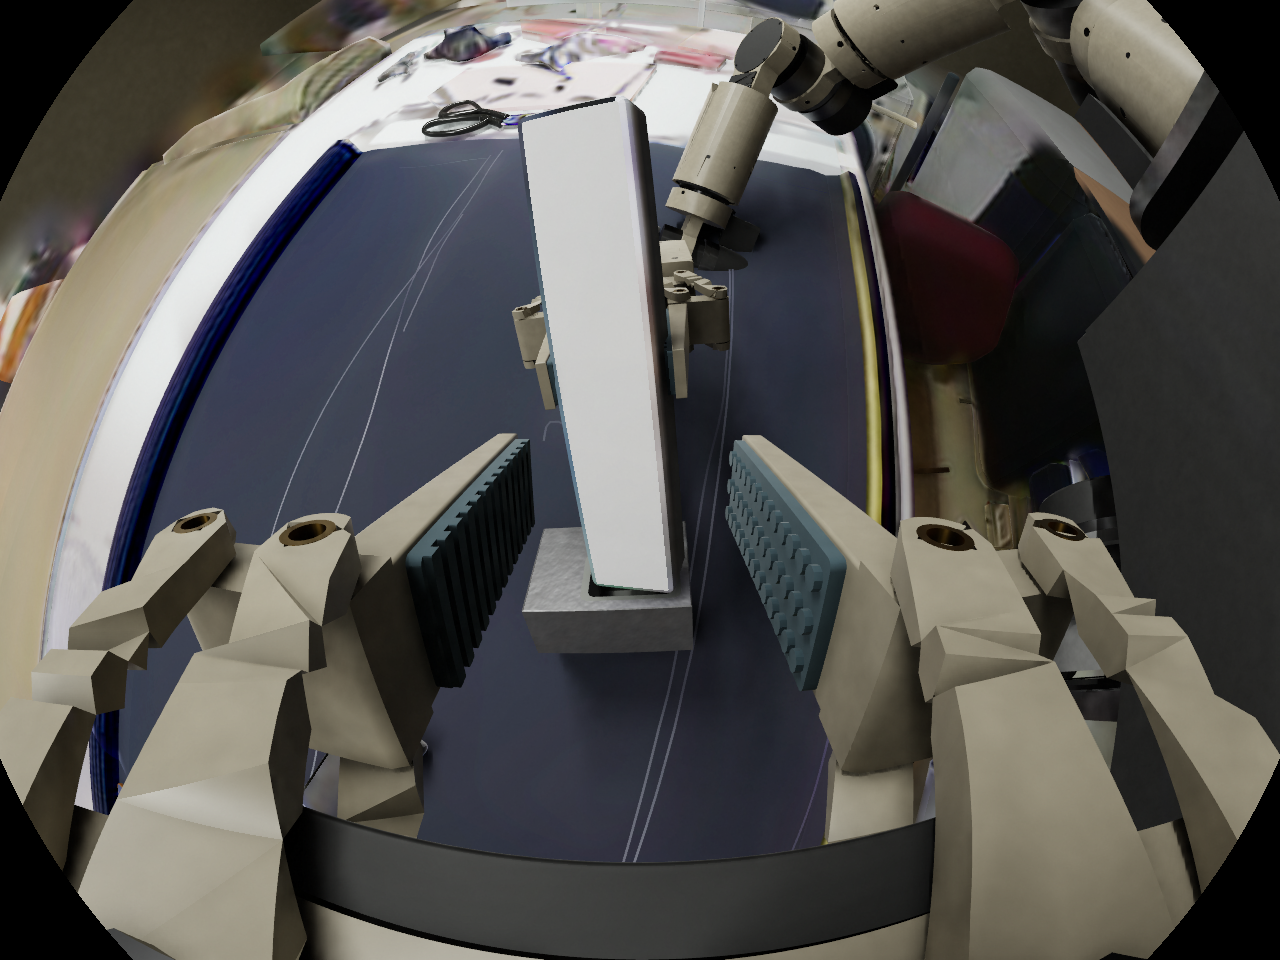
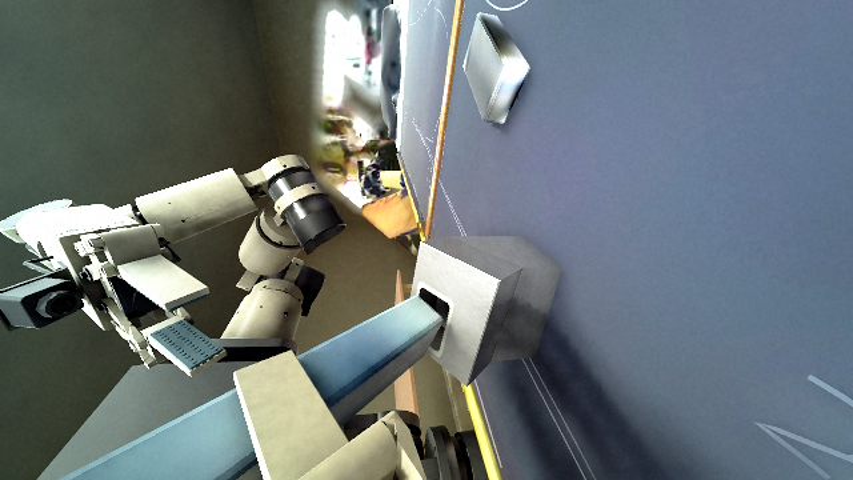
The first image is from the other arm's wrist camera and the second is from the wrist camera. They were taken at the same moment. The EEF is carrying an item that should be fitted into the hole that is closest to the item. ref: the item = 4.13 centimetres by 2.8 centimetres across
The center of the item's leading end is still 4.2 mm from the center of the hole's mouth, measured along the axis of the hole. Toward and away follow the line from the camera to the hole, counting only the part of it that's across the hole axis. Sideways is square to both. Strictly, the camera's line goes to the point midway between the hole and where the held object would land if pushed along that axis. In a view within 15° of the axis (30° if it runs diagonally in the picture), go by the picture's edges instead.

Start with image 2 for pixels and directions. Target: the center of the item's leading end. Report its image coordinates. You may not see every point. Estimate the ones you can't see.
(421, 324)

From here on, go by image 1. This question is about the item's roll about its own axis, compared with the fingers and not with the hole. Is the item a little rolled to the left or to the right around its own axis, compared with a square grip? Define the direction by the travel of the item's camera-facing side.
left

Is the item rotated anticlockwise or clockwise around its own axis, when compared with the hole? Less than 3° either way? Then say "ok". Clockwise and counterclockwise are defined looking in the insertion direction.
clockwise

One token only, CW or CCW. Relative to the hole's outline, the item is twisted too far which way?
CW

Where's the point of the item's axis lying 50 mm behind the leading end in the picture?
(628, 486)

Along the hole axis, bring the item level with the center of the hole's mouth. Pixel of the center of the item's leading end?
(640, 579)

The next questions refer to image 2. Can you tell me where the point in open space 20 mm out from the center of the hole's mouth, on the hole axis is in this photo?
(410, 330)

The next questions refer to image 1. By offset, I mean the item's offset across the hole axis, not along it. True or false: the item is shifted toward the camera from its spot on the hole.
True

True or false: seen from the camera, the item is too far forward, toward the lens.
True

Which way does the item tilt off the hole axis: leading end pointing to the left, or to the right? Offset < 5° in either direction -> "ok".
ok

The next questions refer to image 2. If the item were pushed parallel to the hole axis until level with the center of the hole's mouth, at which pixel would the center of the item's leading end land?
(425, 322)

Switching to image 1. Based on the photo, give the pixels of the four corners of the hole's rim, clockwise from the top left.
(592, 557), (671, 553), (673, 593), (587, 597)

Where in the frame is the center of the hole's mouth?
(630, 574)

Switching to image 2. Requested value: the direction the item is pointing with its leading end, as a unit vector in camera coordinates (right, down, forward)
[0.59, -0.15, 0.79]

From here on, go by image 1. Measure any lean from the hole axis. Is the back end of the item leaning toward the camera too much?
No

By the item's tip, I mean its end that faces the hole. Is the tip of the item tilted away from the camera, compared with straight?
No

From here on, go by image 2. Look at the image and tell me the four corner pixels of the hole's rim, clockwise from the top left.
(420, 286), (450, 305), (438, 353), (411, 331)

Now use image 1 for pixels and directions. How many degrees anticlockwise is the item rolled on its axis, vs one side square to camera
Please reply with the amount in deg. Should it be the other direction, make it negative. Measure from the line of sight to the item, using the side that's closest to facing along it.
-20

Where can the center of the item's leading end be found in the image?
(640, 573)

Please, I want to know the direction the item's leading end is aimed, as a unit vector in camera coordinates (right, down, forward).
[0.10, 0.87, 0.48]

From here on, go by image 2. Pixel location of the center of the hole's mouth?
(429, 319)
